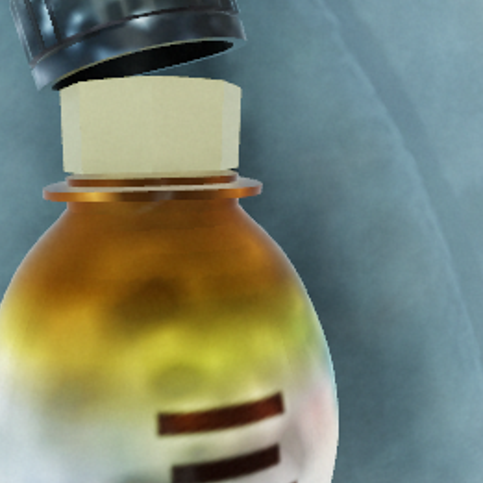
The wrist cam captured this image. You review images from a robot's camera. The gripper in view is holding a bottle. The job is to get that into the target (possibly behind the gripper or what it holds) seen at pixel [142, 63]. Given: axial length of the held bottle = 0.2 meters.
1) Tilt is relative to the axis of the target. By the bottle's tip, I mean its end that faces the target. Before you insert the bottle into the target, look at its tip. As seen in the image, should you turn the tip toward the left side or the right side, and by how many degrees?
The left side, 14 degrees
